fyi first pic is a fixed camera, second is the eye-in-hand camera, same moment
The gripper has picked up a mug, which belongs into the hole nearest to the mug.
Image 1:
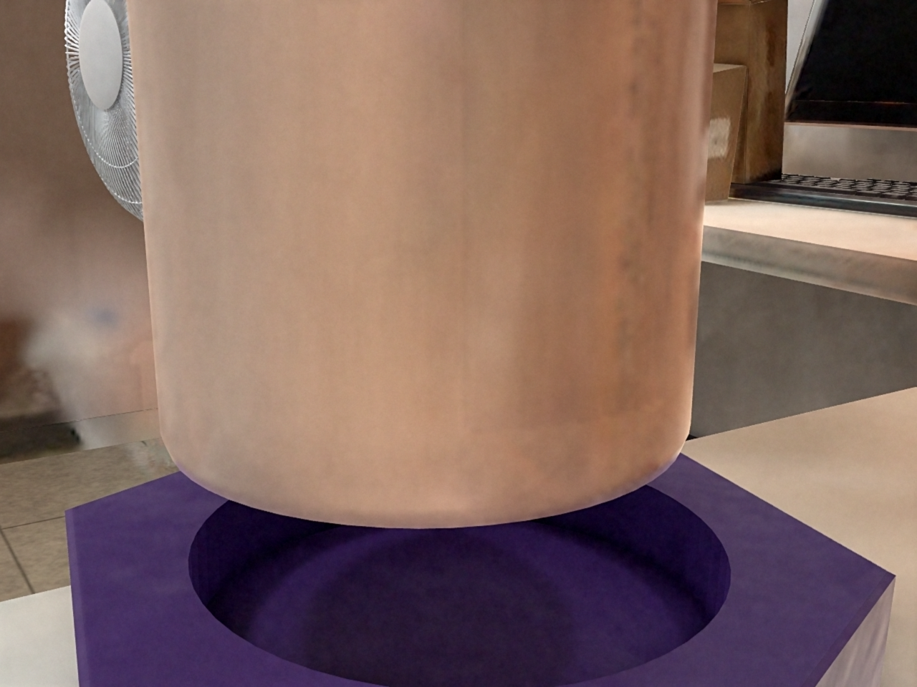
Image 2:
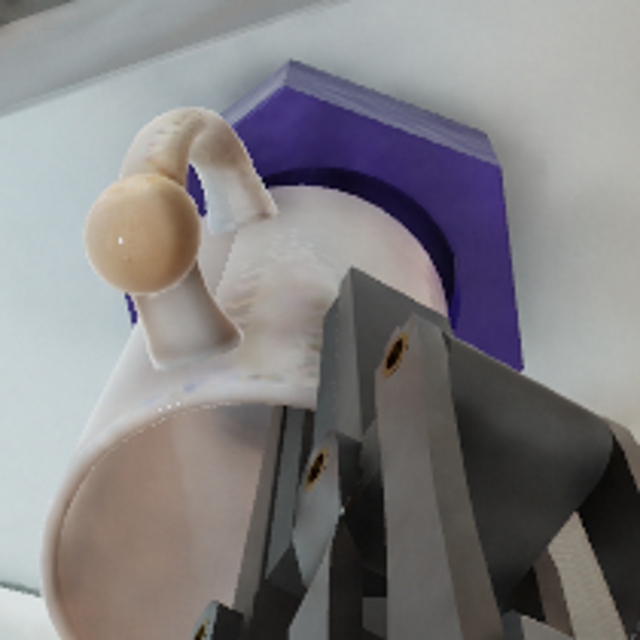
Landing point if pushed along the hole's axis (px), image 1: (425, 529)
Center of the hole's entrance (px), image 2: (320, 298)
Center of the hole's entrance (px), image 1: (459, 538)
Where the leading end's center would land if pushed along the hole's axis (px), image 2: (304, 285)
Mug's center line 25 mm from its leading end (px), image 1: (426, 275)

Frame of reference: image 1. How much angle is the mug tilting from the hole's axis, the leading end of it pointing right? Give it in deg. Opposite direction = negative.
1.3
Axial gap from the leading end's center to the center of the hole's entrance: 18 mm

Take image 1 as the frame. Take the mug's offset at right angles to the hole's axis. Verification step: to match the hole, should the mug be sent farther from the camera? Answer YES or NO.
NO
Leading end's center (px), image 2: (301, 315)

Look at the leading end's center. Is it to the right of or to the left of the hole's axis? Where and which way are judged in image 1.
Left

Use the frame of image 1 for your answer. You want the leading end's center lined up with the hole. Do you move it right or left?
Right
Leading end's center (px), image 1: (427, 428)
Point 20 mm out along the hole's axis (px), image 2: (318, 333)
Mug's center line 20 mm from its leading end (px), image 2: (295, 354)

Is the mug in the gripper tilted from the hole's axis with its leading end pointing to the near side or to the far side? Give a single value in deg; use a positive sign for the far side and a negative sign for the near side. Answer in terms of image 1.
0.1
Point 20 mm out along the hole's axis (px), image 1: (462, 421)

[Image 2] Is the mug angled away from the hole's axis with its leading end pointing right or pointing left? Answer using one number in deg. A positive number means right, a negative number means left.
1.3
